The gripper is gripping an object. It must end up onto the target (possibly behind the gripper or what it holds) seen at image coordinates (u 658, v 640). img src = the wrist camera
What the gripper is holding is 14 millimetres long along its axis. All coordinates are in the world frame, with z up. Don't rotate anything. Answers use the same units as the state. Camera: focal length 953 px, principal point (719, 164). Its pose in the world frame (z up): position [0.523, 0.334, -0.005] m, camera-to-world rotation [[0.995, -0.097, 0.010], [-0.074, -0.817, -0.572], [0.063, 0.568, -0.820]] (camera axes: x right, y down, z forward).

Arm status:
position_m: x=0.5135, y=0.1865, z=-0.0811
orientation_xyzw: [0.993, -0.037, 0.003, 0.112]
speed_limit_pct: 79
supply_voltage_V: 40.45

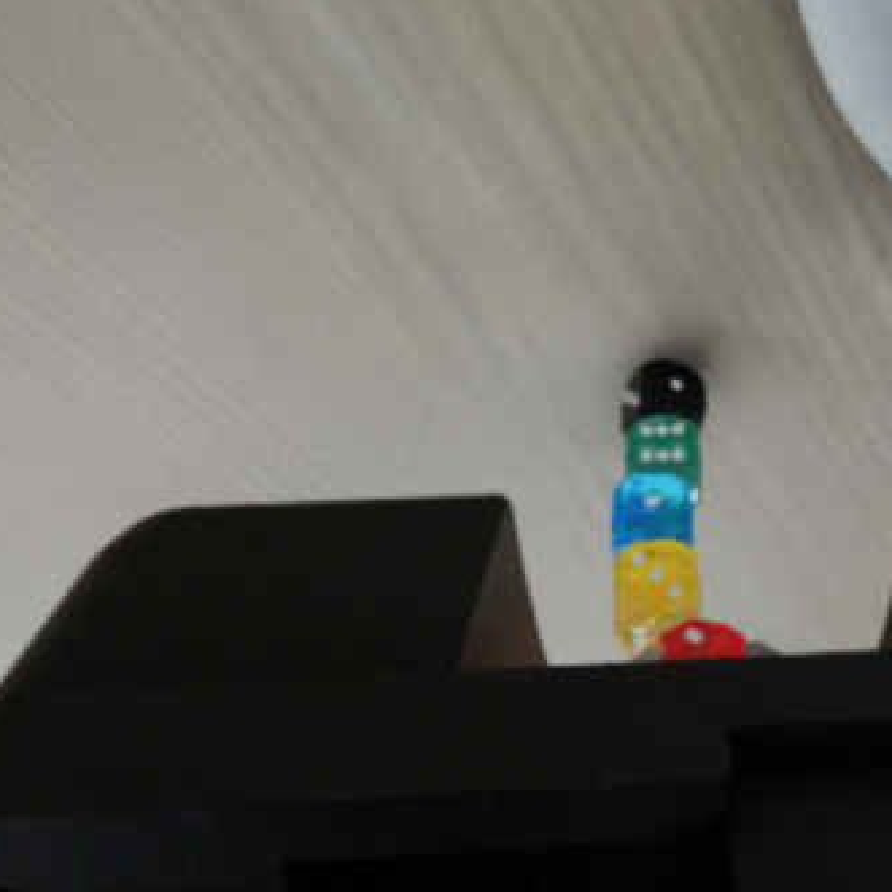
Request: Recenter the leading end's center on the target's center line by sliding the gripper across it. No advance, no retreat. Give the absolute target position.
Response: x=0.5070, y=0.1866, z=-0.0811

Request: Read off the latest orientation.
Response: [0.993, -0.037, 0.003, 0.112]
